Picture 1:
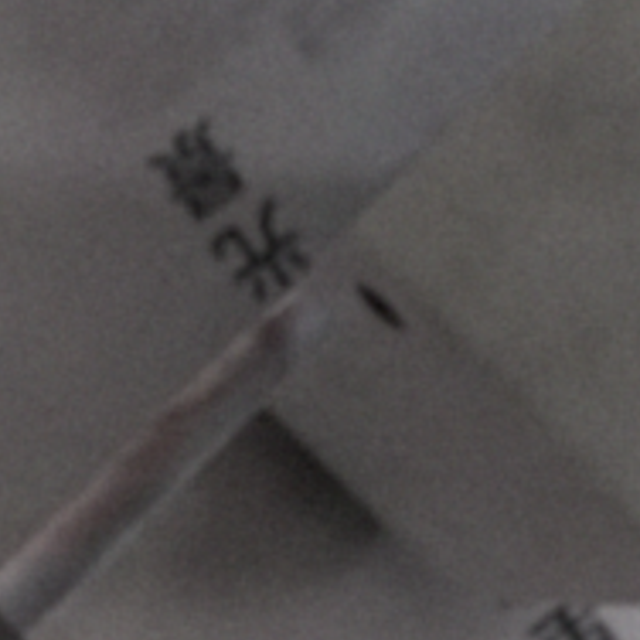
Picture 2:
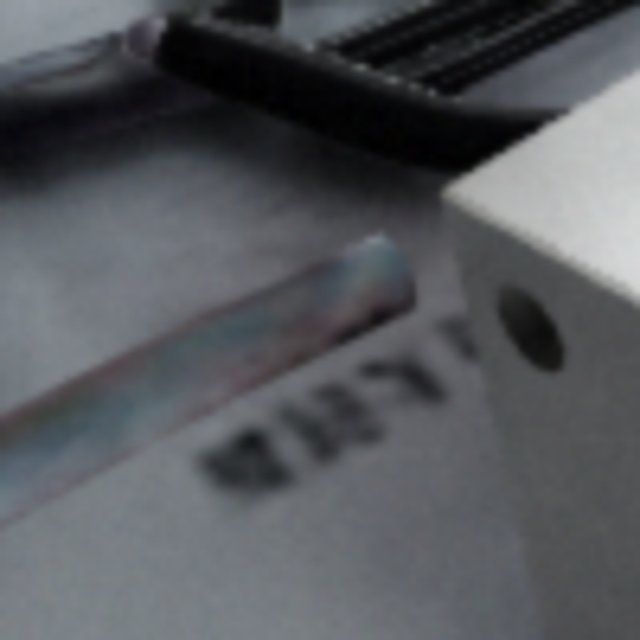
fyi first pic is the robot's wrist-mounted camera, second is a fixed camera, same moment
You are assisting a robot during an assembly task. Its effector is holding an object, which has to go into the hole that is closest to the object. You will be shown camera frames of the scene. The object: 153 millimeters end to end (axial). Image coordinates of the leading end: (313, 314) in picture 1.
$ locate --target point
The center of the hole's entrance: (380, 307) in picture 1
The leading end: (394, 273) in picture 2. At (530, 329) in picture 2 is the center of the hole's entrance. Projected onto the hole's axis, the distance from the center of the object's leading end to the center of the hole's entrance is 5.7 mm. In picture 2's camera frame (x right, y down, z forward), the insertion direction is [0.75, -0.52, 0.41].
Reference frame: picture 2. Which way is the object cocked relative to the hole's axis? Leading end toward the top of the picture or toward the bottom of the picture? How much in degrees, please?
Down, 4°

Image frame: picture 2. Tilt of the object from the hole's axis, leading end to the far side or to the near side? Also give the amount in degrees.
Far side, 4°

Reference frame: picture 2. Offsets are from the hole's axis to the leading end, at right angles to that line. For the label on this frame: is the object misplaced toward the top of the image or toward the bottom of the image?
Top

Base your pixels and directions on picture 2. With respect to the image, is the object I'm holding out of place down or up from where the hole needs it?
up
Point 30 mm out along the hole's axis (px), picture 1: (124, 557)
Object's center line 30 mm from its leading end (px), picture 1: (48, 575)
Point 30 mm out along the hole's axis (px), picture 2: (85, 624)
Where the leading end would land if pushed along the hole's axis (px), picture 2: (473, 224)
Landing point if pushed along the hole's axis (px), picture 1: (363, 265)
